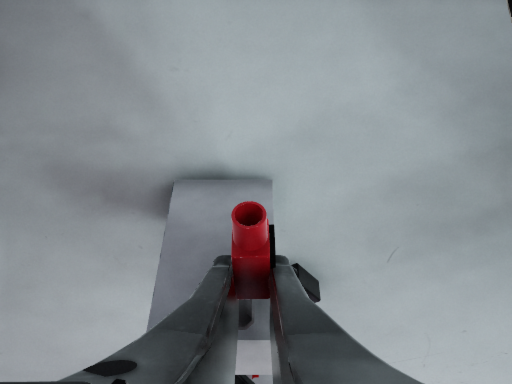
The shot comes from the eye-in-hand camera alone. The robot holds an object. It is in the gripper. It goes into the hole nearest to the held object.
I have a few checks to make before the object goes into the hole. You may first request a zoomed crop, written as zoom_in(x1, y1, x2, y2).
zoom_in(140, 170, 330, 360)
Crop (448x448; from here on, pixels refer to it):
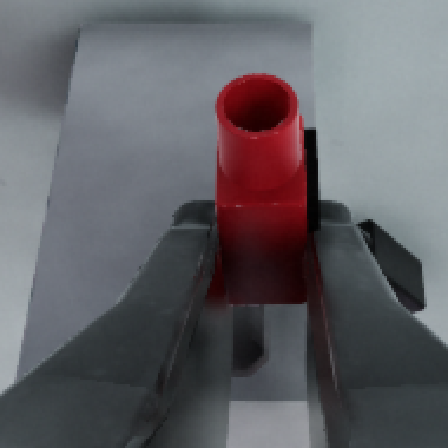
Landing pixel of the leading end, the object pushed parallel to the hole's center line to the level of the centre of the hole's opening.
(274, 329)
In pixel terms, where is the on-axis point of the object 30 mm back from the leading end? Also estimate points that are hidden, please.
(264, 121)
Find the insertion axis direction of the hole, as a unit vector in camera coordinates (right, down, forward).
[0.01, 0.67, 0.74]
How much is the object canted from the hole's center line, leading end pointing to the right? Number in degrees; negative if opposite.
1
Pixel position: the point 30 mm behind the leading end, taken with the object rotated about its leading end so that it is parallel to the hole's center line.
(269, 119)
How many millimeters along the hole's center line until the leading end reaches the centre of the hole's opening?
19.9 mm
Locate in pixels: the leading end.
(272, 258)
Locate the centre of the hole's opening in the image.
(217, 322)
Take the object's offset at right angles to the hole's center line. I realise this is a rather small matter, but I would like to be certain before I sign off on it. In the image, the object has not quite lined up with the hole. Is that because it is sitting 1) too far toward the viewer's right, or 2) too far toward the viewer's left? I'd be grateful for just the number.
1
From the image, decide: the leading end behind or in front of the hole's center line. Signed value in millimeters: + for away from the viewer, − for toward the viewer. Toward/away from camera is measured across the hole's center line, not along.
-1.9
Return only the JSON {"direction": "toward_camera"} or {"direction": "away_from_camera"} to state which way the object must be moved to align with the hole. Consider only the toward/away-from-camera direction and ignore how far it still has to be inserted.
{"direction": "away_from_camera"}
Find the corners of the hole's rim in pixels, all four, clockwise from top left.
(175, 276), (264, 277), (262, 370), (167, 369)
